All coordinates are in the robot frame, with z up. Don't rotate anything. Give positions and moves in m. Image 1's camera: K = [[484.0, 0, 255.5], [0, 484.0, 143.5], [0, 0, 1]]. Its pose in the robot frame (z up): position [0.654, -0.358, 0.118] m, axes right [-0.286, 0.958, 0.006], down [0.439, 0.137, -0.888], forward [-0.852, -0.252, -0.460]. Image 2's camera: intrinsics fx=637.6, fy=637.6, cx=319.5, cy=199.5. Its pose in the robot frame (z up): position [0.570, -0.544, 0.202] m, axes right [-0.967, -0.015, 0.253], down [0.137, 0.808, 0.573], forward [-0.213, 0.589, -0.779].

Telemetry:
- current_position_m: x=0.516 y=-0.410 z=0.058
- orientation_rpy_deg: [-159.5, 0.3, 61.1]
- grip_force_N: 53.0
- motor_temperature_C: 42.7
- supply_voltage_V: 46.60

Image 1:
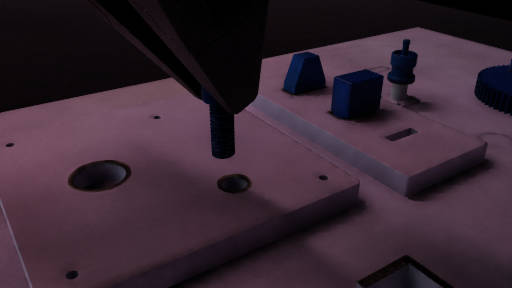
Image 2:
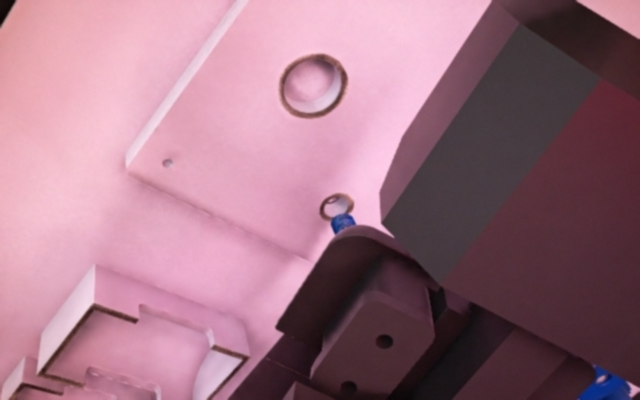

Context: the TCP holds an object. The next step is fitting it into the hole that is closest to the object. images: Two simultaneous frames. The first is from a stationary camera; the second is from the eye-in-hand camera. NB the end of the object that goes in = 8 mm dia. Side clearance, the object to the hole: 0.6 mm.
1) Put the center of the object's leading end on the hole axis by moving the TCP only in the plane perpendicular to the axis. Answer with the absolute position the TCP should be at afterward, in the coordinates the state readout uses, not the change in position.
x=0.514 y=-0.407 z=0.058

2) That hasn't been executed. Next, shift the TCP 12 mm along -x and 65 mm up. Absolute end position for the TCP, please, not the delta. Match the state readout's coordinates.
x=0.504 y=-0.410 z=0.123
